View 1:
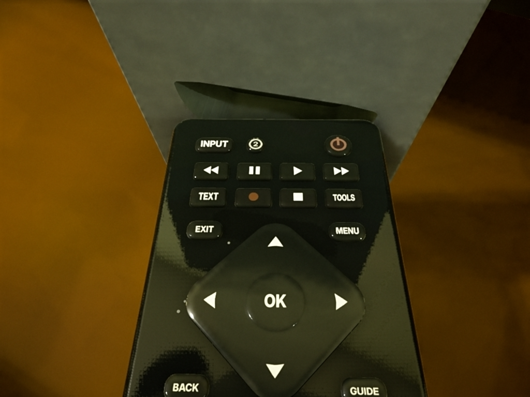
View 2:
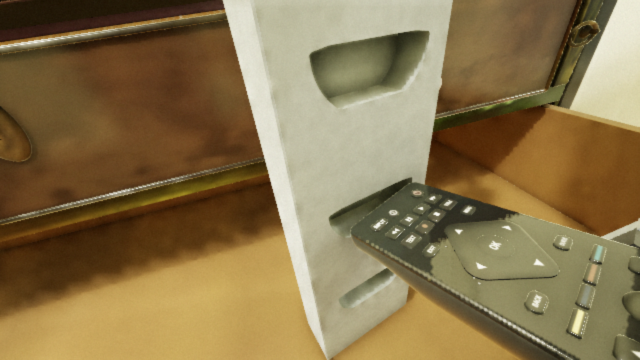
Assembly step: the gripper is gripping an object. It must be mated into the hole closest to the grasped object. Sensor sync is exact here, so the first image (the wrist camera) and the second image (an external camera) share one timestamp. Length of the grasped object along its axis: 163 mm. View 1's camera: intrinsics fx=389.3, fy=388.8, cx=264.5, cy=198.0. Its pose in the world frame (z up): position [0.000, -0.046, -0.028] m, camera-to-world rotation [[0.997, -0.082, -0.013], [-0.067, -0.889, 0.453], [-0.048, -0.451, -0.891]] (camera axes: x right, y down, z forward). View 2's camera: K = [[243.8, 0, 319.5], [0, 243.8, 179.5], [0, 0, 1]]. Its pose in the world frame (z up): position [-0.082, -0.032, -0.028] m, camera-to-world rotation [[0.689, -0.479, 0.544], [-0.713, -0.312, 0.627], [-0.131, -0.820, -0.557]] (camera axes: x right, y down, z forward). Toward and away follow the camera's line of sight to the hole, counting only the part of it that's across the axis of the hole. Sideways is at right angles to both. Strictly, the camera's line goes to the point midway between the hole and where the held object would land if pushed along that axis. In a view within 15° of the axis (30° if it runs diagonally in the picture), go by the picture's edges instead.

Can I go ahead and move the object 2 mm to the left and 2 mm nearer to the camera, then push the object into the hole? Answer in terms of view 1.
No. Swing the object's rear end 10° to the left and 8° further from the camera, pivoting on its leading end. Then make that move, and slide it straight in.
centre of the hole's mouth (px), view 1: (272, 119)
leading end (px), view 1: (275, 141)
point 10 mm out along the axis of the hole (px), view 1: (265, 147)
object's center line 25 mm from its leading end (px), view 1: (275, 215)
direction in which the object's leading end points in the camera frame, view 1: [0.02, -0.84, 0.54]
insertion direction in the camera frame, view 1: [0.21, -0.88, 0.43]
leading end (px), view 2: (383, 216)
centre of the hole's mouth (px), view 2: (373, 209)
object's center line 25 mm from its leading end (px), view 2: (427, 236)
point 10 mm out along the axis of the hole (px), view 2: (386, 219)
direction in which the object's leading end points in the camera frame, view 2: [-0.64, -0.27, 0.72]
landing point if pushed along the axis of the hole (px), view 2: (376, 211)
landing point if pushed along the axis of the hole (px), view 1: (279, 125)
